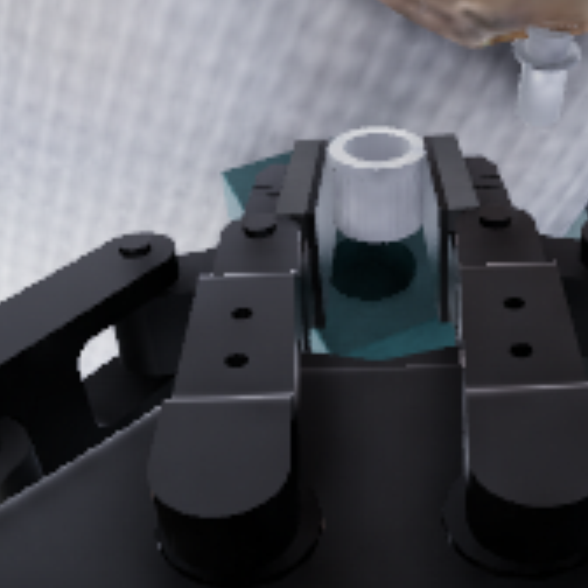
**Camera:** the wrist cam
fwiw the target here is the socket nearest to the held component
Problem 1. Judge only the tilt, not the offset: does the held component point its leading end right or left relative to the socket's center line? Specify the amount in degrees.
right, 1°

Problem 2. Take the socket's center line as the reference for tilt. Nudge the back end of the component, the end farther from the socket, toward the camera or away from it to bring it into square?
Toward the camera

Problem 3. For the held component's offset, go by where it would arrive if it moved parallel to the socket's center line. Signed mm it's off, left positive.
-1.7 mm

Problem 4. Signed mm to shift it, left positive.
1.7 mm

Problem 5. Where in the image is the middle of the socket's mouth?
[370, 265]

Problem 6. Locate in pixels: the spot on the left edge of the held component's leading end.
[332, 220]

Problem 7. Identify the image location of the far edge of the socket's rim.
[370, 233]

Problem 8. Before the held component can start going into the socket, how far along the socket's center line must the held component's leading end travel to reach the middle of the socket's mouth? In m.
0.0142 m

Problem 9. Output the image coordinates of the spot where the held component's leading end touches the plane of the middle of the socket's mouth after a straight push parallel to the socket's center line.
[377, 267]

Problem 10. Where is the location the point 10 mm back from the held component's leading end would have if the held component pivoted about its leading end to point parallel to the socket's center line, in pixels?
[378, 183]

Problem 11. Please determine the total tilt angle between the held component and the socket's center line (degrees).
13°
